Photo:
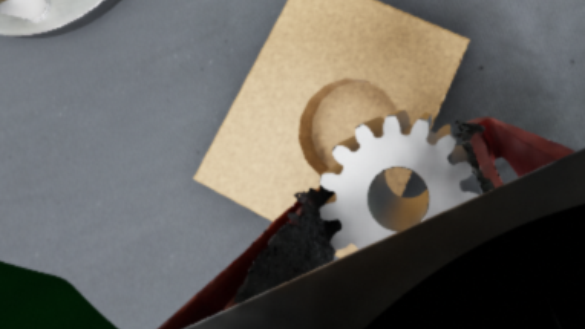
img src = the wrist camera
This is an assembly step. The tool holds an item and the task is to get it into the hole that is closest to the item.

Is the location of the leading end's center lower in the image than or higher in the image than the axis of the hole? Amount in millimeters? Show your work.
Leading end at (408, 173), hole at (349, 129)
Gap along the axis ≈ 32.1 mm
Pushed straight in, it lands at (415, 160)
Its miss has a component of 30.5 px down in the image
Scale that way ≈ 2.36 px/mm
Offset = 30.5 / 2.36 = 12.9 mm
=> lower, 12.9 mm
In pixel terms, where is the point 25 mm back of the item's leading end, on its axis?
(398, 198)
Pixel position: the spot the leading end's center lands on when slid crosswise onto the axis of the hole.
(324, 133)
